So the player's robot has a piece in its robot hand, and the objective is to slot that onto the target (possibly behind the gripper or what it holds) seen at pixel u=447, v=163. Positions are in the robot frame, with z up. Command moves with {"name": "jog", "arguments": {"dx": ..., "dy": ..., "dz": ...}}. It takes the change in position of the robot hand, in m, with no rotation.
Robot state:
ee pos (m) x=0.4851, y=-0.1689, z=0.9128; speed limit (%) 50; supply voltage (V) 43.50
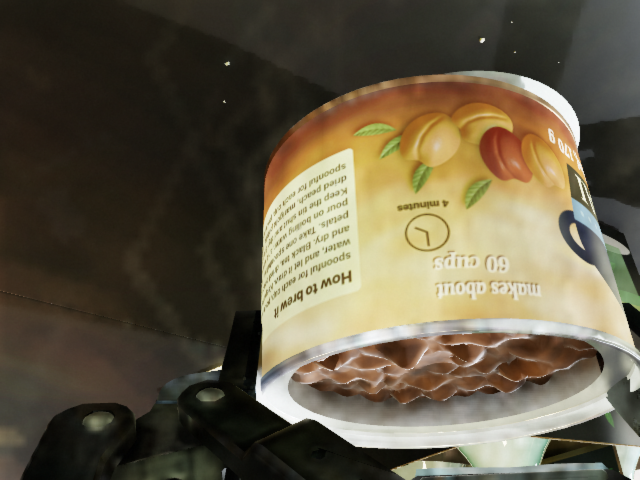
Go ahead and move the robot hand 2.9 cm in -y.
{"name": "jog", "arguments": {"dx": 0.0000, "dy": -0.0290, "dz": 0.0000}}

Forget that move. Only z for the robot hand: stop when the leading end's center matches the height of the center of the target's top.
{"name": "jog", "arguments": {"dx": 0.0000, "dy": 0.0000, "dz": -0.0073}}
